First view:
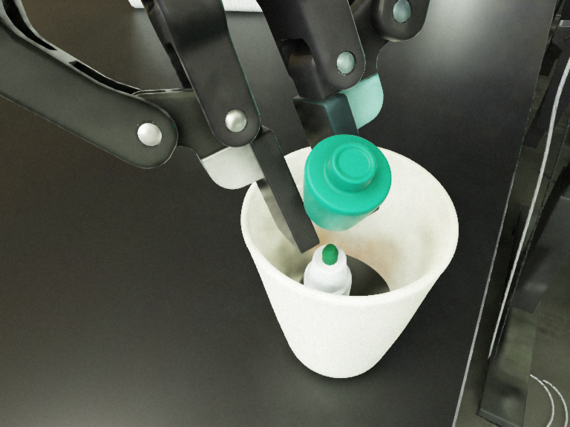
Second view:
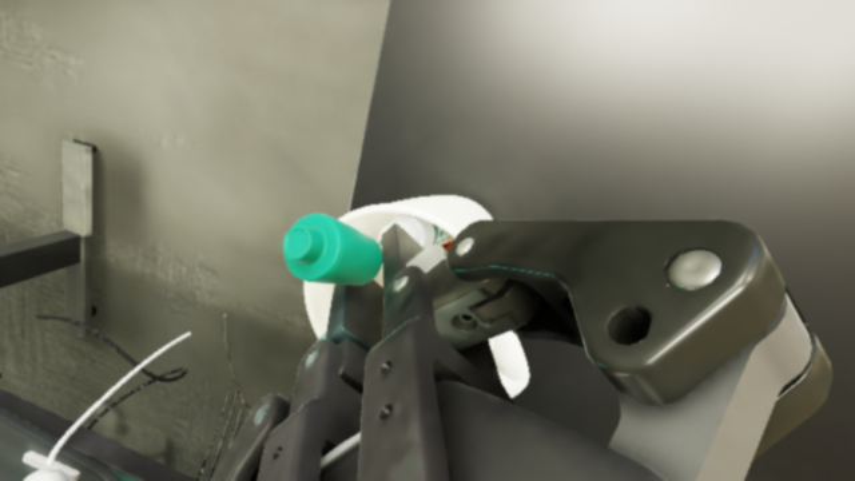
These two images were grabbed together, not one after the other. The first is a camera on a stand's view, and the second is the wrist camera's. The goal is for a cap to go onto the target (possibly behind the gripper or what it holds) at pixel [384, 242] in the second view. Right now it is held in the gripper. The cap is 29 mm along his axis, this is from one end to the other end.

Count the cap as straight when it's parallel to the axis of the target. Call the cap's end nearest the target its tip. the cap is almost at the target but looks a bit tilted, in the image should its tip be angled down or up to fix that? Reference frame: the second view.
its tip should be angled up.
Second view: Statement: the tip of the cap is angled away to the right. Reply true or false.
true
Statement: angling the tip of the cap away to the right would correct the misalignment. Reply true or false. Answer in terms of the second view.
false
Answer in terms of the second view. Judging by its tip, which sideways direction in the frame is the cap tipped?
Right
